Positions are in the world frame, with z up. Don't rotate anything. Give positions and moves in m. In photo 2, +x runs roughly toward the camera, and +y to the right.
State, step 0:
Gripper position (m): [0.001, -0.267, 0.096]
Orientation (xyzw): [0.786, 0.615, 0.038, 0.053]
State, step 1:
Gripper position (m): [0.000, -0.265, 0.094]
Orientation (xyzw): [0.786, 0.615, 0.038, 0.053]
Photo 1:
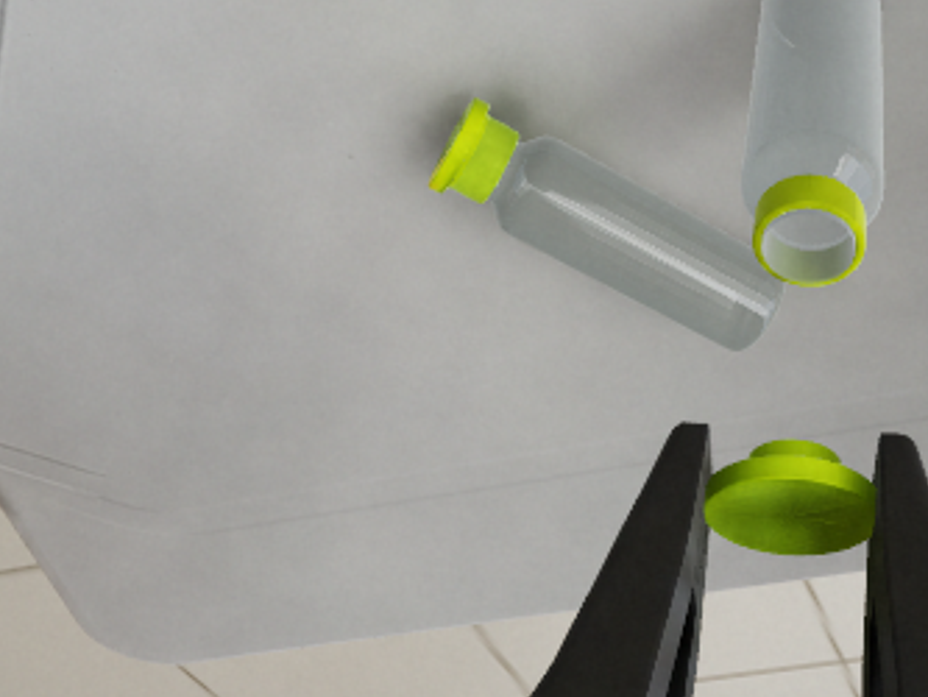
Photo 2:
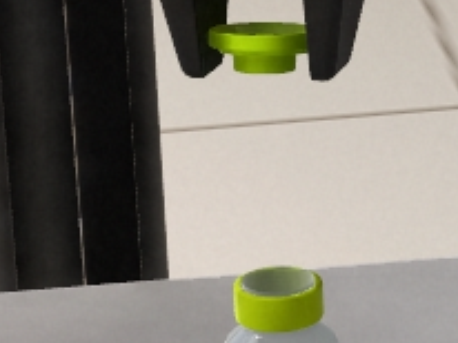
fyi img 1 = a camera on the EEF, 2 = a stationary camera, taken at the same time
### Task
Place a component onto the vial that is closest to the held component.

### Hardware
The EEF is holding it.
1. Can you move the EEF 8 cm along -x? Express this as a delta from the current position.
[-0.080, 0.000, 0.000]
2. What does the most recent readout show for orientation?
[0.786, 0.615, 0.038, 0.053]
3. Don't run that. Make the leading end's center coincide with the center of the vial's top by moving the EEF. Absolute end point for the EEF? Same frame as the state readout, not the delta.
[-0.003, -0.264, 0.058]
